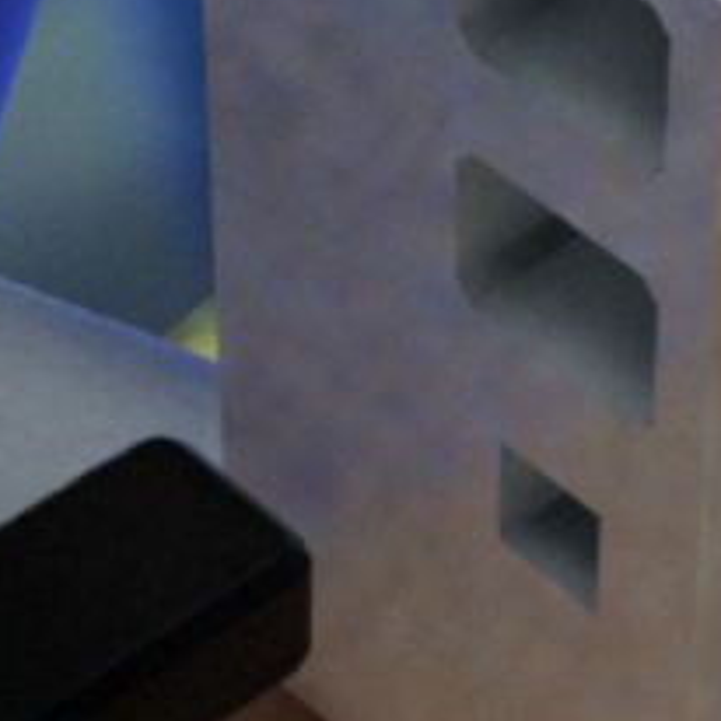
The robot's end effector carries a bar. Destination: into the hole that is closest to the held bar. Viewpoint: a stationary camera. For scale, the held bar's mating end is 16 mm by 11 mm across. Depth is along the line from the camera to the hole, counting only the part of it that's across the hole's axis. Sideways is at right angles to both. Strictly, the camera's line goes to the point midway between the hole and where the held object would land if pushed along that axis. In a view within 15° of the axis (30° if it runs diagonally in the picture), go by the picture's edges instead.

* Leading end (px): (245, 535)
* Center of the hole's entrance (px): (554, 291)
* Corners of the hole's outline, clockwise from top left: (456, 141), (659, 288), (652, 442), (455, 294)
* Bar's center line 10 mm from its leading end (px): (124, 614)
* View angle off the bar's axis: 64°
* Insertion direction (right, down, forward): [0.70, -0.43, 0.58]
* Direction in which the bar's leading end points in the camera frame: [0.70, -0.41, 0.59]
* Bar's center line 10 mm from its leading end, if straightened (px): (124, 616)
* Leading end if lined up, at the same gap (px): (247, 495)
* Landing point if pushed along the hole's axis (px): (549, 332)

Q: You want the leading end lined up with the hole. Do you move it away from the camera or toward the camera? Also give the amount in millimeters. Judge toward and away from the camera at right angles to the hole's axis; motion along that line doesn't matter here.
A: 3 mm toward

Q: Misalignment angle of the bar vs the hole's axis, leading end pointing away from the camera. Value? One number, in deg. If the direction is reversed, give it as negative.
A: 1

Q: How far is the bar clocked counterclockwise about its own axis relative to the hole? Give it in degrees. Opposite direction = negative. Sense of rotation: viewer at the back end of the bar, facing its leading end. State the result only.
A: -1

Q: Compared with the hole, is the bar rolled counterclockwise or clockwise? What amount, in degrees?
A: 1° clockwise

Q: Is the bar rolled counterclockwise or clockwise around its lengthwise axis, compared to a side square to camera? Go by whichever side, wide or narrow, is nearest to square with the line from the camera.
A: Counterclockwise

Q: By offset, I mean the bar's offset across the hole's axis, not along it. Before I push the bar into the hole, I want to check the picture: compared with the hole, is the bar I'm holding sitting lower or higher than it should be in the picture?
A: lower
